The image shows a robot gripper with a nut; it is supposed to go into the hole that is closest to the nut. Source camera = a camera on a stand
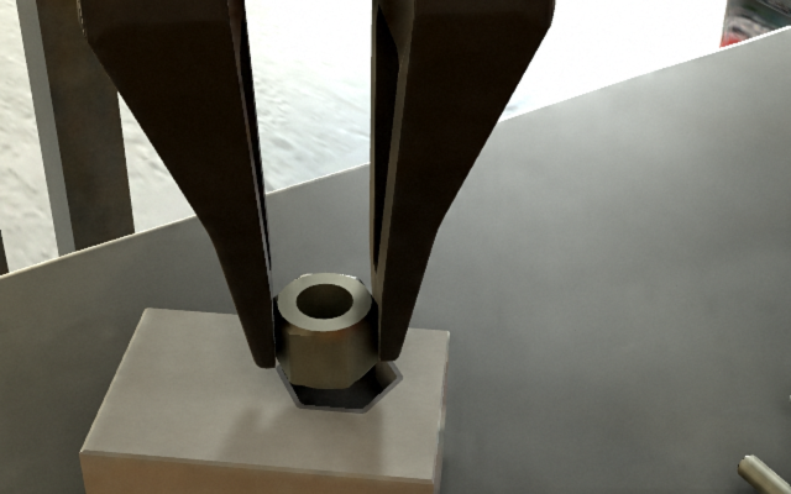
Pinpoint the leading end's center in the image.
(326, 358)

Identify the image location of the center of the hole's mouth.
(339, 372)

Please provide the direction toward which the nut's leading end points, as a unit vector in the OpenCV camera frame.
[-0.01, 0.81, 0.58]

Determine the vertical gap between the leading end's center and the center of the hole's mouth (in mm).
4.6

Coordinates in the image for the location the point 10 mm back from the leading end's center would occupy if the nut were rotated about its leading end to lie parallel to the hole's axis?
(325, 314)

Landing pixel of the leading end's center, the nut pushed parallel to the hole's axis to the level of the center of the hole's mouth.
(326, 377)

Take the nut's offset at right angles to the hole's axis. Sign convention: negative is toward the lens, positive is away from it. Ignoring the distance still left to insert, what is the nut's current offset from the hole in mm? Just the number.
-1.2

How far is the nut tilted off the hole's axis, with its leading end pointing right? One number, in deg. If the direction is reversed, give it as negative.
+1

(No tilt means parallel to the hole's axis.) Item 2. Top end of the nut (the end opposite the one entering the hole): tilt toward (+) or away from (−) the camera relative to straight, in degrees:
2°
